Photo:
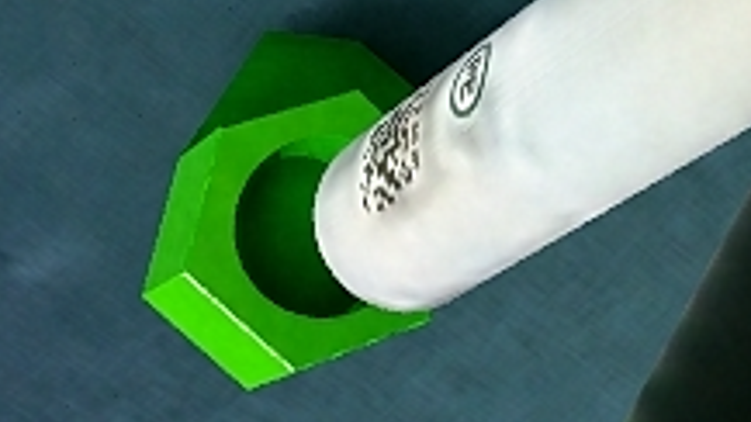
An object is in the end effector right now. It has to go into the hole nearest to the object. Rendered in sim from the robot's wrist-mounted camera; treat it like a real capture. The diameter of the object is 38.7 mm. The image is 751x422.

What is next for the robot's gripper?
Tilt the object's rear end 4 degrees toward the bottom of the picture and 7 degrees to the near side, pivoting on its leading end. Move the object 7 mm toward the top of the picture and 2 mm to the near side. Then guide it straight in.

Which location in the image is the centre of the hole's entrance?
[327, 224]

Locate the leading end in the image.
[403, 219]

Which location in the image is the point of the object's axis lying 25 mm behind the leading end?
[456, 184]

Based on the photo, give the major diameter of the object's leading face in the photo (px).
186

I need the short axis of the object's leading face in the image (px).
173

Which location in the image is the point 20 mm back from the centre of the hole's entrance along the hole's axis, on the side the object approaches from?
[357, 208]
